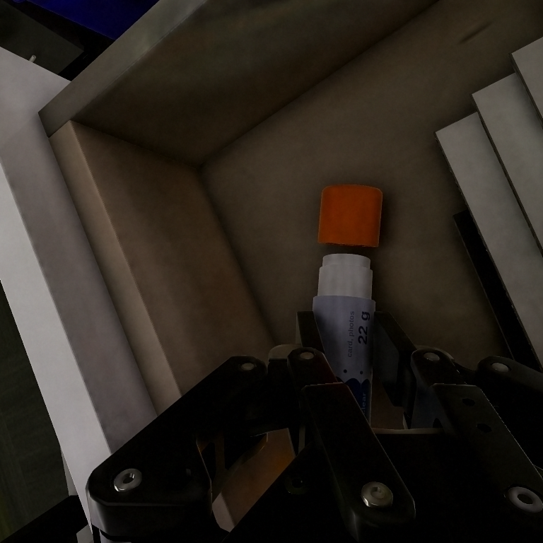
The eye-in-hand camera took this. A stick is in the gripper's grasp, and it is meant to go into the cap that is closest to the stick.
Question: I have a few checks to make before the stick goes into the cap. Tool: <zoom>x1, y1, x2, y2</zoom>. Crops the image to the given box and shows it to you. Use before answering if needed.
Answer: <zoom>240, 210, 460, 430</zoom>
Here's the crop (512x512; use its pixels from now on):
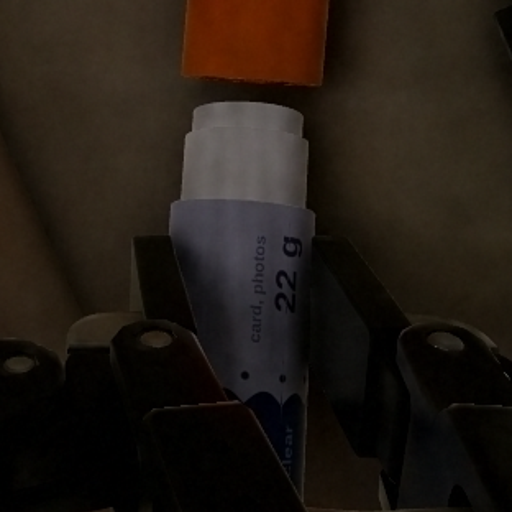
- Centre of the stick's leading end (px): x=247, y=115
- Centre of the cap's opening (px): x=250, y=81
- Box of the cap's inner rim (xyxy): [188, 76, 313, 85]
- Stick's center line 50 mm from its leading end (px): x=231, y=384
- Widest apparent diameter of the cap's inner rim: 125 px
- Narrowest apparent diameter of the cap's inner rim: 3 px
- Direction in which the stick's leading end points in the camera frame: [0.09, -0.98, 0.19]
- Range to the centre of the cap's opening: 18.0 cm
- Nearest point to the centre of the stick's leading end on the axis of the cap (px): x=247, y=114
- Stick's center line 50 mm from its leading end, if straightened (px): x=226, y=371
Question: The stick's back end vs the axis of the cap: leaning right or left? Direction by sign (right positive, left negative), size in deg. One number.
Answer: 1
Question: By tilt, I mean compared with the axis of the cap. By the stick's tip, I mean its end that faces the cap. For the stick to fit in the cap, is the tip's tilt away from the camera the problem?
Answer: Yes
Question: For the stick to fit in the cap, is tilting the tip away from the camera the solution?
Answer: No
